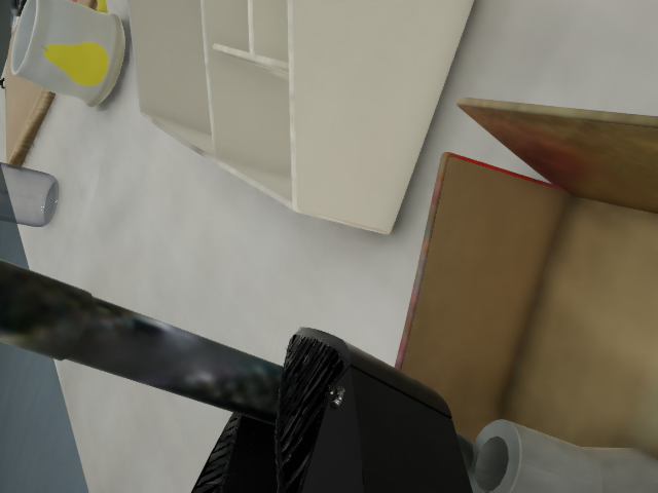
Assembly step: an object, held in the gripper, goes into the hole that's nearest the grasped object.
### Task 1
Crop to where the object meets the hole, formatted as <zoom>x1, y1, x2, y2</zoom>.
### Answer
<zoom>410, 373, 530, 493</zoom>
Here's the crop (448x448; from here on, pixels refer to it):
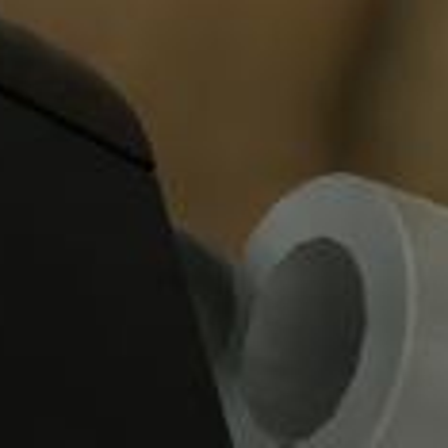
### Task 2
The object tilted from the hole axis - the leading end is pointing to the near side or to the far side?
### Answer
Far side
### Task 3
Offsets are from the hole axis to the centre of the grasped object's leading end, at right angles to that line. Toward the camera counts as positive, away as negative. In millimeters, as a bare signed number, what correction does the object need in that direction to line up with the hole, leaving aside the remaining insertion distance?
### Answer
14.5
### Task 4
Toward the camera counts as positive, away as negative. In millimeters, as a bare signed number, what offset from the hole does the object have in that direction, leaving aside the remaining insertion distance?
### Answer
-14.5
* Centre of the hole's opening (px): [302, 338]
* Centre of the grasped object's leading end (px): [185, 317]
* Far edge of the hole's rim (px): [248, 320]
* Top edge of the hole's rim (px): [330, 236]
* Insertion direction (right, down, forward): [0.89, 0.37, 0.26]
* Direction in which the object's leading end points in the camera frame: [0.78, 0.38, 0.49]
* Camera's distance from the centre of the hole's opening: 21.7 cm
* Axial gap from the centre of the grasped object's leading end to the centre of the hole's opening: 1.6 mm
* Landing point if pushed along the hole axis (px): [202, 323]
